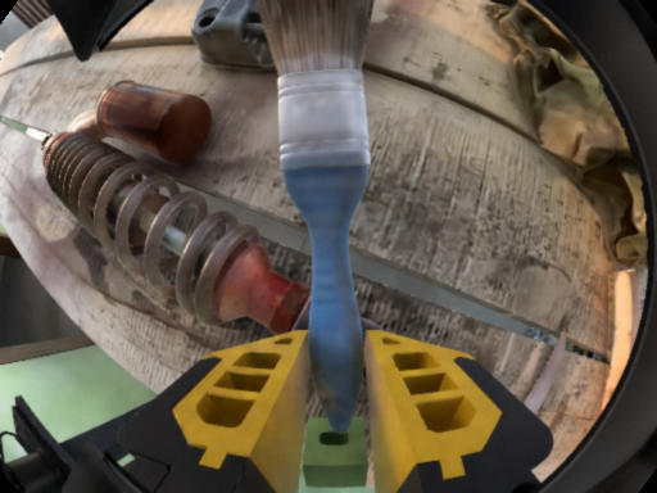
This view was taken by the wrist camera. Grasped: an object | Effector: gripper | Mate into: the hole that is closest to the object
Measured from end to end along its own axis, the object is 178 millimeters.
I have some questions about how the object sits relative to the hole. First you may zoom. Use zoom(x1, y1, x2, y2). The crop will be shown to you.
zoom(260, 330, 390, 460)
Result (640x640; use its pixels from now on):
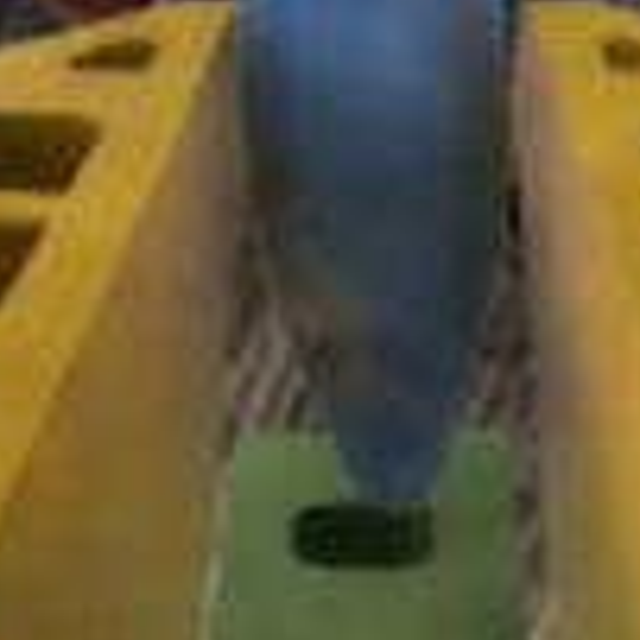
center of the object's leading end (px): (396, 504)
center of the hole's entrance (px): (365, 535)
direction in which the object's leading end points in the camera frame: [0.06, 0.99, 0.13]
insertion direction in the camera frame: [0.04, 0.98, 0.20]
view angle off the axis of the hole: 38°
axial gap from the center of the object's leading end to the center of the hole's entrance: 0.75 cm
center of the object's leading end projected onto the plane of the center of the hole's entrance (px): (398, 554)

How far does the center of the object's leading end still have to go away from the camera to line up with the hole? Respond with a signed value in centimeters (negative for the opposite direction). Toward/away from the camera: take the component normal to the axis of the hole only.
0.25

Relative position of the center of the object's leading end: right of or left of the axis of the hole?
right

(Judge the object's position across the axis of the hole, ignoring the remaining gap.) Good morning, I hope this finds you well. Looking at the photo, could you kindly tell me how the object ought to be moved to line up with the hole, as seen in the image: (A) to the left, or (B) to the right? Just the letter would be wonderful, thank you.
A

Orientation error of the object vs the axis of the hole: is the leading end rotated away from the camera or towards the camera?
towards

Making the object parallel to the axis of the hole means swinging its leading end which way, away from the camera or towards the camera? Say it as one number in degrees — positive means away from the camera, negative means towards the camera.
4
